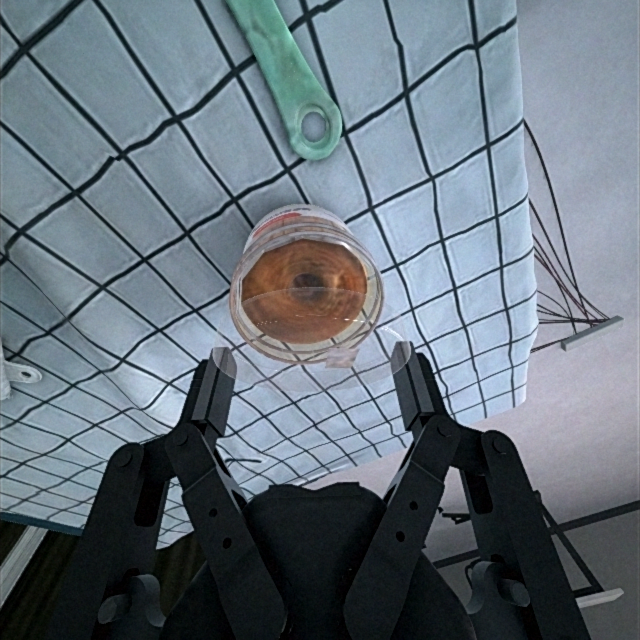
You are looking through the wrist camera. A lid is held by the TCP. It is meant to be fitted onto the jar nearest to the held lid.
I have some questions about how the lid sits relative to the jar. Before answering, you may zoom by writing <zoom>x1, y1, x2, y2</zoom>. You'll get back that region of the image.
<zoom>130, 170, 430, 470</zoom>
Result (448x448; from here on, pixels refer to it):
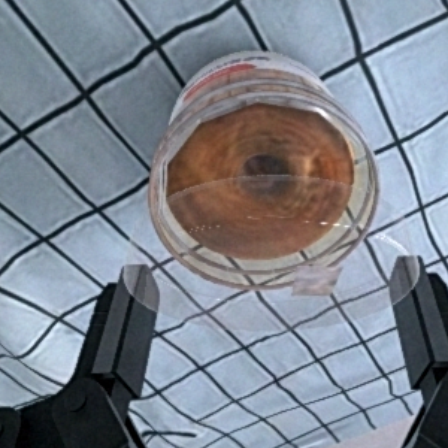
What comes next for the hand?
Swing the lid's tail end 7.3° right and 23.3° closer to the camera, pivoting on its leading end. Shift the lid 1.2 mm right and 3.5 mm closer to the camera. Then slide it straight on.
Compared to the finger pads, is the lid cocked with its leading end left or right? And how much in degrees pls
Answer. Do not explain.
Right, 0.2°
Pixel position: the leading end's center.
[272, 257]
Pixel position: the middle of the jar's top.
[268, 208]
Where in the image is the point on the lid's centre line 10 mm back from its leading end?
[273, 287]
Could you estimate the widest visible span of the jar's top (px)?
235 px
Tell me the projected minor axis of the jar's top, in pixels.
197 px
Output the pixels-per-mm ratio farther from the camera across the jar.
2.3
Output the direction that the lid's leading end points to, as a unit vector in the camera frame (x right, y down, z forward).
[-0.03, -0.86, 0.51]
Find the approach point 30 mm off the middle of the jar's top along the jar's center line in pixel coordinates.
[277, 263]
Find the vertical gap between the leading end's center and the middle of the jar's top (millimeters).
23.0 mm
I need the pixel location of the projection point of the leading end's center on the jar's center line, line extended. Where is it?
[275, 248]
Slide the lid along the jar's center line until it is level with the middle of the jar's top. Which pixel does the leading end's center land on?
[266, 217]
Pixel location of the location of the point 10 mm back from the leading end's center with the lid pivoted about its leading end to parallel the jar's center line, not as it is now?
[276, 279]
